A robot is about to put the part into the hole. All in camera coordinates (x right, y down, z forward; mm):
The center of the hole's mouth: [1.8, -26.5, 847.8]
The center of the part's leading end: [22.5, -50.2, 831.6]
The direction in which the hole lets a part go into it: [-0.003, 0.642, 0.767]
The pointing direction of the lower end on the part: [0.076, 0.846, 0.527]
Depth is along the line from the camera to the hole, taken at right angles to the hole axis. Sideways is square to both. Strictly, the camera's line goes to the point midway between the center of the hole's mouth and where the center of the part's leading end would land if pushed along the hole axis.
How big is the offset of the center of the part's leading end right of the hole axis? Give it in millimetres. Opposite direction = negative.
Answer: 20.4
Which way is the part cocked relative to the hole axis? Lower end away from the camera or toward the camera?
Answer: Toward
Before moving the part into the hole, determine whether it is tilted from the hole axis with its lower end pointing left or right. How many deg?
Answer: Right, 5°
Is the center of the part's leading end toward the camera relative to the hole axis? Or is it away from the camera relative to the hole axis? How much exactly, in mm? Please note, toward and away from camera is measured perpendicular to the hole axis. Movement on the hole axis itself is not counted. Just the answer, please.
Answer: Away, 8.3 mm
